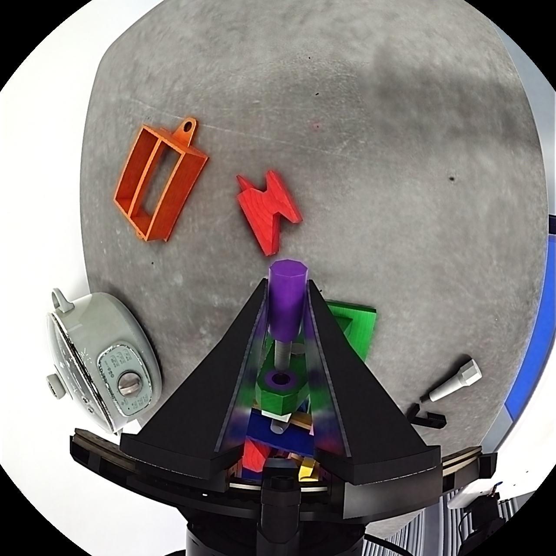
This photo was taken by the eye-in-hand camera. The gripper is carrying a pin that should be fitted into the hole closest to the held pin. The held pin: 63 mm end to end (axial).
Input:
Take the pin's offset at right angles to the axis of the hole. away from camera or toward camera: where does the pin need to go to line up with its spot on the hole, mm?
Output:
toward camera, 4 mm
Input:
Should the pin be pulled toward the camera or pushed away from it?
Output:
pulled
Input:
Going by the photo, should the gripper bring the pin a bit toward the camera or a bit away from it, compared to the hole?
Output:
A bit toward the camera, 4 mm.
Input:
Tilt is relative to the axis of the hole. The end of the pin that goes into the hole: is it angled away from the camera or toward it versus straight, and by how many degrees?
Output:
Away from the camera, 16°
